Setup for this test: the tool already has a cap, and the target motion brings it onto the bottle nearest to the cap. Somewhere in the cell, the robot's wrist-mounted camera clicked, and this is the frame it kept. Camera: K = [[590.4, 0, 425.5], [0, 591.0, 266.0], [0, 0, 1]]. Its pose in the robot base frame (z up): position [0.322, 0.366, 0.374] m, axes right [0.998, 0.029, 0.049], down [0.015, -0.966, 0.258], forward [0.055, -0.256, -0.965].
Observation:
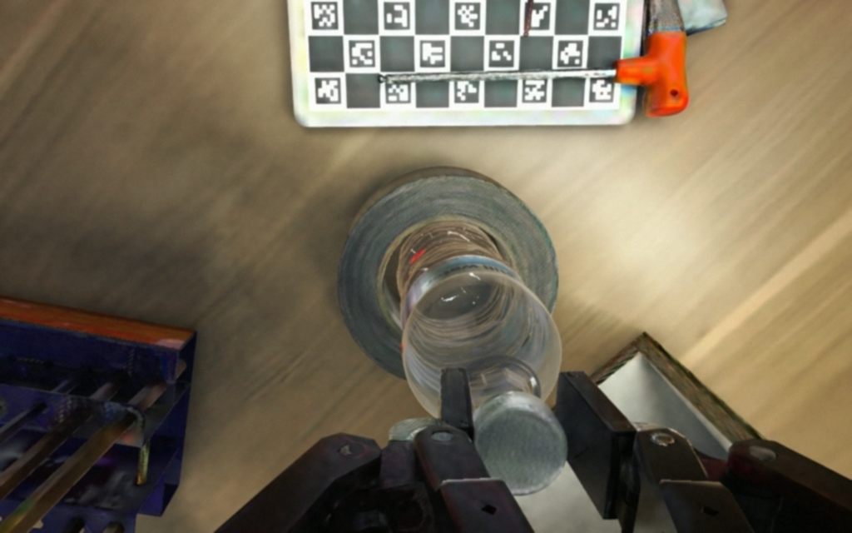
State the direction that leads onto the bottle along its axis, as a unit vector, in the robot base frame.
[0.00, 0.00, -1.00]
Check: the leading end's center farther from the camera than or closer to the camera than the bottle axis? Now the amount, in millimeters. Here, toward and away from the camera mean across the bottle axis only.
6 mm closer
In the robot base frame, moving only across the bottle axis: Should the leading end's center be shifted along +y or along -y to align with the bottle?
-y
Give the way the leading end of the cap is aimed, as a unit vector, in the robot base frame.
[0.00, -0.04, -1.00]
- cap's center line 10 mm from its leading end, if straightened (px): (520, 455)
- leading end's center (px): (512, 434)
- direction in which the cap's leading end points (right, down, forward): [-0.05, -0.22, 0.97]
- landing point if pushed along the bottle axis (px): (497, 390)
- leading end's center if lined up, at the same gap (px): (518, 453)
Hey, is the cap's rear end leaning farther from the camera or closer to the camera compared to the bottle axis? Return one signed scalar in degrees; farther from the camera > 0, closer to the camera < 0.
-2
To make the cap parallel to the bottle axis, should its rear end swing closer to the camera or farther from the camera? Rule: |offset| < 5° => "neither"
neither
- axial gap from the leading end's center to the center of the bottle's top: 27 mm
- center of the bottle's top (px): (501, 407)
